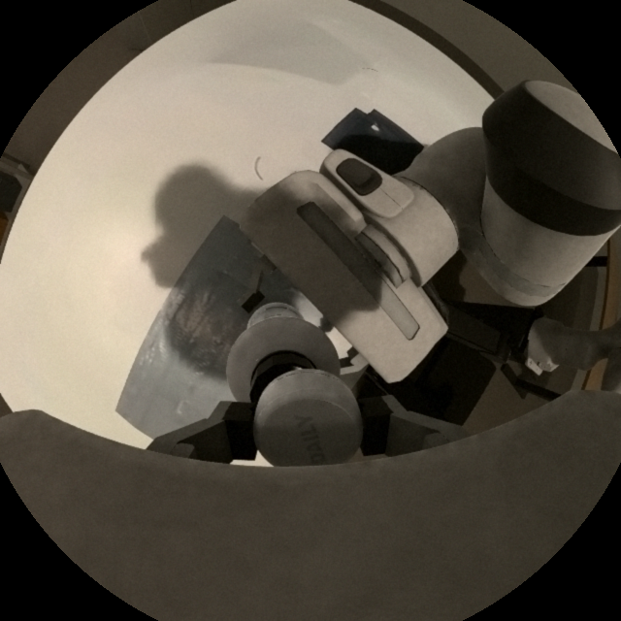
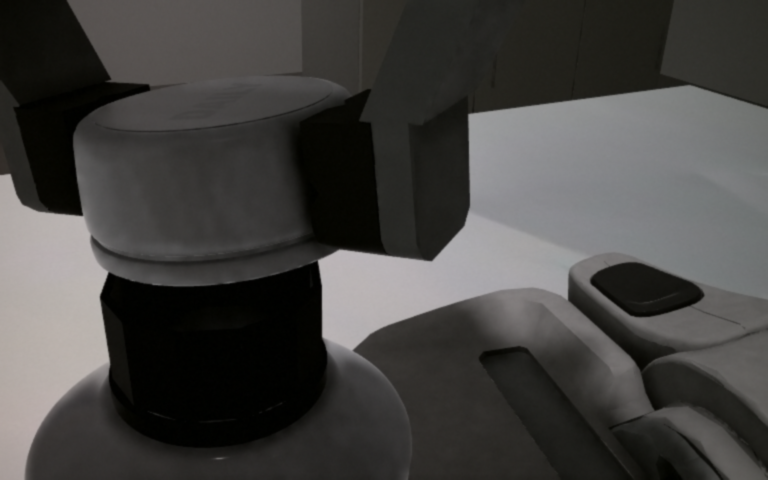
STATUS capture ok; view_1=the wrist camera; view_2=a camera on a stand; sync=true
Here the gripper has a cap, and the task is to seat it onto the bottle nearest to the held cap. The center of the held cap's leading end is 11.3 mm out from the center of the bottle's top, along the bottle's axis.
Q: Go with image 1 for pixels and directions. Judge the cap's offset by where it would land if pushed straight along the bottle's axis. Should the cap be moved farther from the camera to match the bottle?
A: No

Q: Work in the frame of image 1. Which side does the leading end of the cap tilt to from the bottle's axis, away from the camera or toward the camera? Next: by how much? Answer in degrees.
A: away, 1.5°

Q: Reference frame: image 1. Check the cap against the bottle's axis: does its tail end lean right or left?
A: left

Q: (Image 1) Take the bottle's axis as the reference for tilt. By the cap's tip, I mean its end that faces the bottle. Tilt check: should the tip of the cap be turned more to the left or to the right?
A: left
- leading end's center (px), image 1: [307, 414]
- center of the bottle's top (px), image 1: [288, 398]
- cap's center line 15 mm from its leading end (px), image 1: [308, 434]
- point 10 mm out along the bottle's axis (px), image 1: [290, 409]
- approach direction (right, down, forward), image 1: [-0.17, -0.09, 0.98]
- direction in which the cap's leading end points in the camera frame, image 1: [-0.04, -0.09, 1.00]
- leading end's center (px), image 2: [236, 226]
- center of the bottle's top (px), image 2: [214, 277]
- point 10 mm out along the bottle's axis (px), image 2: [210, 220]
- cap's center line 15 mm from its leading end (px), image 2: [220, 127]
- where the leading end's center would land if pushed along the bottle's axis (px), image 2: [241, 293]
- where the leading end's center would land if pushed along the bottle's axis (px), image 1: [303, 401]

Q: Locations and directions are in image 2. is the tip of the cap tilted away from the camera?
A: no

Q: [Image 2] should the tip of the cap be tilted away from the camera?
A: yes

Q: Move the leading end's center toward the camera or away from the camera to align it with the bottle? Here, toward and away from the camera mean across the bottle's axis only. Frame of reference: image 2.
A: away

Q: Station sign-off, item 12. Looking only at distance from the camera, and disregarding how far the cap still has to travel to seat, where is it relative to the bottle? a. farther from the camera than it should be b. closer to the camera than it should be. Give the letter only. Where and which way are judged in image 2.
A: b
